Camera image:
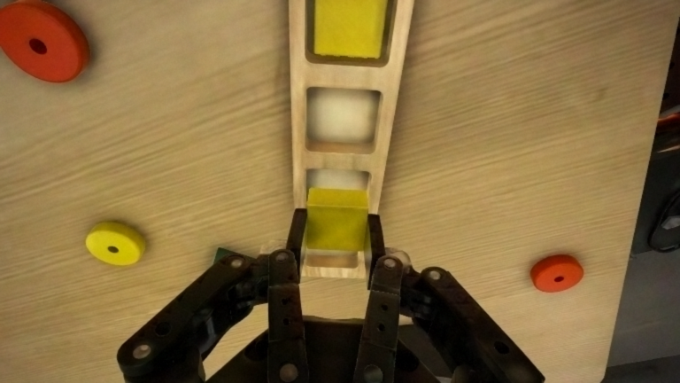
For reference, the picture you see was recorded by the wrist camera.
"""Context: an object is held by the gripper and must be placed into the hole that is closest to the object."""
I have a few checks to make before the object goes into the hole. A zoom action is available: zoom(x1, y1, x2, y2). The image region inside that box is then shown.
zoom(250, 120, 410, 280)
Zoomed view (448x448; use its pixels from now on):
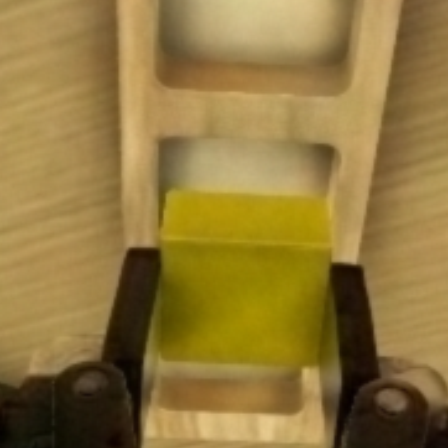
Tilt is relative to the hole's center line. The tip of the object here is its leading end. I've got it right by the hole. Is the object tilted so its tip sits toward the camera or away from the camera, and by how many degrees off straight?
Tip away from the camera, 6°
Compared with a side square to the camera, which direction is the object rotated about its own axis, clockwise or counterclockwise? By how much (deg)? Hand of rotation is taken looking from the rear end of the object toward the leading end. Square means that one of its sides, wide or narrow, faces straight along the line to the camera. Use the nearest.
1 degree clockwise
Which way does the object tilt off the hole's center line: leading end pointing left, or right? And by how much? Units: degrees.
1 degree right
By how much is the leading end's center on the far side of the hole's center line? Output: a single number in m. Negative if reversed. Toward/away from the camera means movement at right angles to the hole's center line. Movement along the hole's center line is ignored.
-0.0052
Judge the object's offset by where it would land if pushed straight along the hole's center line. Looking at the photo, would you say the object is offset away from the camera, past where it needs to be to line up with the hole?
No
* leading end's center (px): (244,254)
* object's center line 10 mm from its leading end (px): (243,285)
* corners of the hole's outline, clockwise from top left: (154,135), (343,145), (323,278), (153,271)
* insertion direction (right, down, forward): [-0.01, -0.64, 0.77]
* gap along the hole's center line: 0.0195 m
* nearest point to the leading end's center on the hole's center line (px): (243,272)
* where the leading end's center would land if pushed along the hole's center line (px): (244,193)
